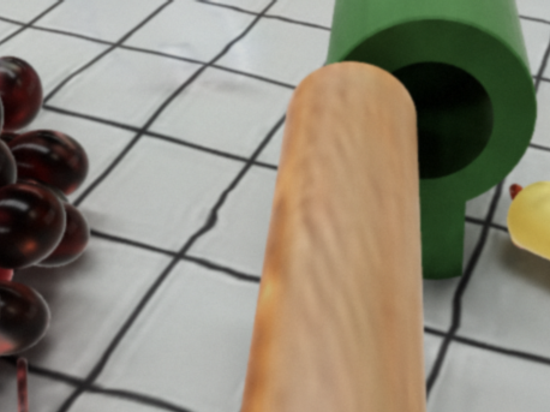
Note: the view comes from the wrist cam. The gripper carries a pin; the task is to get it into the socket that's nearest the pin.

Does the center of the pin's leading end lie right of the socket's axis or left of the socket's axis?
Left
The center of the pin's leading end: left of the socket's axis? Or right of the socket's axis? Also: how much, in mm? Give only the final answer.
Left, 16.0 mm
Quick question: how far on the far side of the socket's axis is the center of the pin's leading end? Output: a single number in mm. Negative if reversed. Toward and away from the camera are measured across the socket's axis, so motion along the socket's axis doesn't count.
-9.7
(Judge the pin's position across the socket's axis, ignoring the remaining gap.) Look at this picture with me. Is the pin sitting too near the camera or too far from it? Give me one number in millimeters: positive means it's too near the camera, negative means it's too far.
+9.7 mm
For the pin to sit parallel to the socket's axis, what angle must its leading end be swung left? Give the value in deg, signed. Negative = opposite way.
-1
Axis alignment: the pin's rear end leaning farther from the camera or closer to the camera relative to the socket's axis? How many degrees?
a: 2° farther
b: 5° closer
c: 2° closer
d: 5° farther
a
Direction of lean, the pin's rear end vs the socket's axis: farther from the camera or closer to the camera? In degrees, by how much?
Farther, 2°
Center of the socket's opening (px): [427, 124]
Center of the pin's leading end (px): [351, 118]
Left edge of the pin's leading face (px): [287, 118]
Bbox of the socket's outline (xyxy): [361, 61, 493, 179]
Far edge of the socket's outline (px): [423, 179]
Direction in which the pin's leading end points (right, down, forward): [0.03, -0.77, 0.64]
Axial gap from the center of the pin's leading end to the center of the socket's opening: 14.0 mm
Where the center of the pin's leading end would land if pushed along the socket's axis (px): [354, 83]
